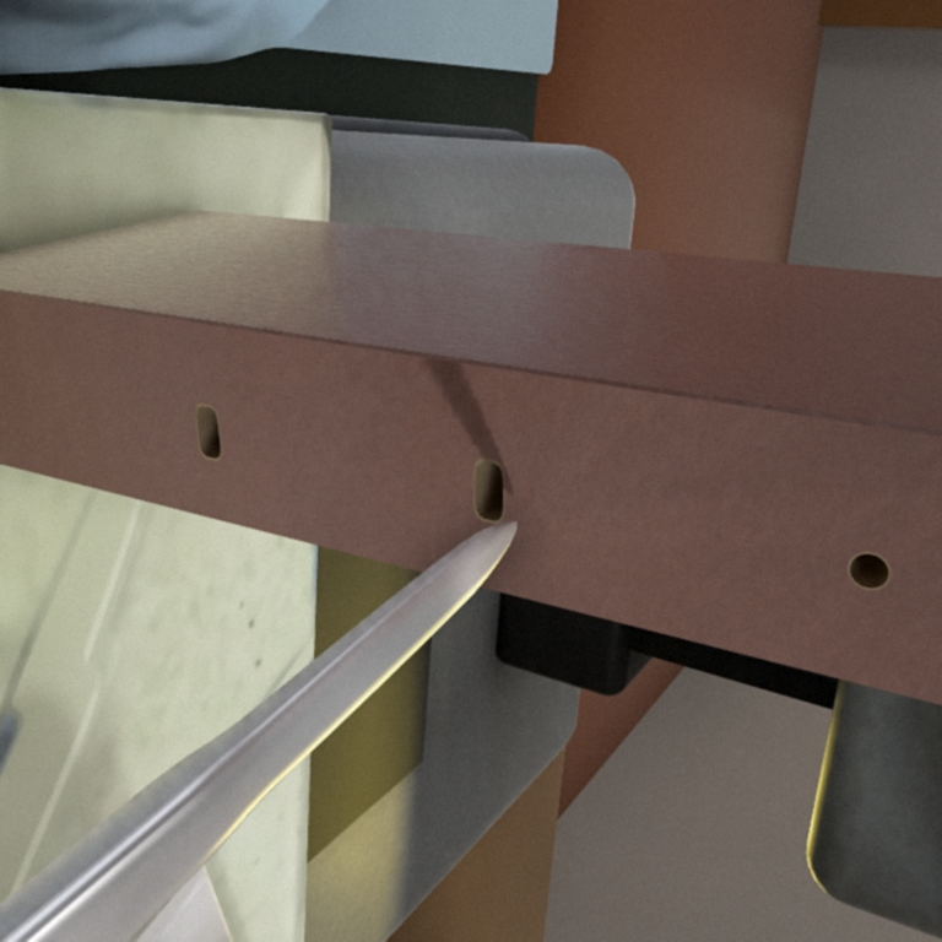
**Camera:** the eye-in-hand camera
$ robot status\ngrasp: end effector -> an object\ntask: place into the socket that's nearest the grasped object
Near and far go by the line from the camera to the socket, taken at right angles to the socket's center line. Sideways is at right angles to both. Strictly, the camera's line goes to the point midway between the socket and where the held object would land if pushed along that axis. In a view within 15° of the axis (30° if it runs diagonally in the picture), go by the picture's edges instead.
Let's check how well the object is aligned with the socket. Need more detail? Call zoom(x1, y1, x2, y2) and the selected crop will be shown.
zoom(390, 370, 640, 620)
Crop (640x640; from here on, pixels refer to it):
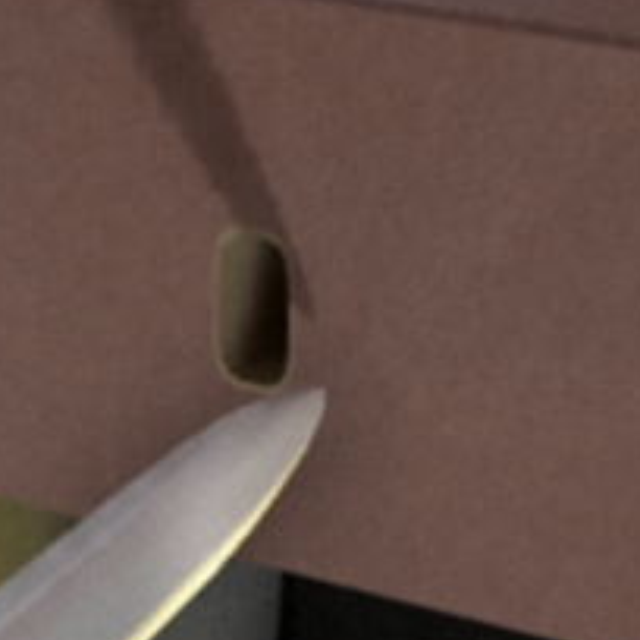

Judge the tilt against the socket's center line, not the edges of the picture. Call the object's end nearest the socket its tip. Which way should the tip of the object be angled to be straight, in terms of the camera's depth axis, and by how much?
Toward the camera, 7°

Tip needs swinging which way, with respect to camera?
Toward the camera.

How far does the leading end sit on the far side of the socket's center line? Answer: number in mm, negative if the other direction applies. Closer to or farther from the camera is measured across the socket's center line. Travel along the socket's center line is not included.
-2

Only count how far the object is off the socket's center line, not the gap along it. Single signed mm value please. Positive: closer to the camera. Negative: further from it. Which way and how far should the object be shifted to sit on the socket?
-2
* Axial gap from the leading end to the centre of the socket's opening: 2 mm
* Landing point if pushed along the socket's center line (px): x=349, y=375
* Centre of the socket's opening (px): x=253, y=310
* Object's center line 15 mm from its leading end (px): x=163, y=539
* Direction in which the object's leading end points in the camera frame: [0.40, -0.28, 0.87]
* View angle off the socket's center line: 36 degrees
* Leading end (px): x=321, y=398
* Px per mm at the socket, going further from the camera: 19.9
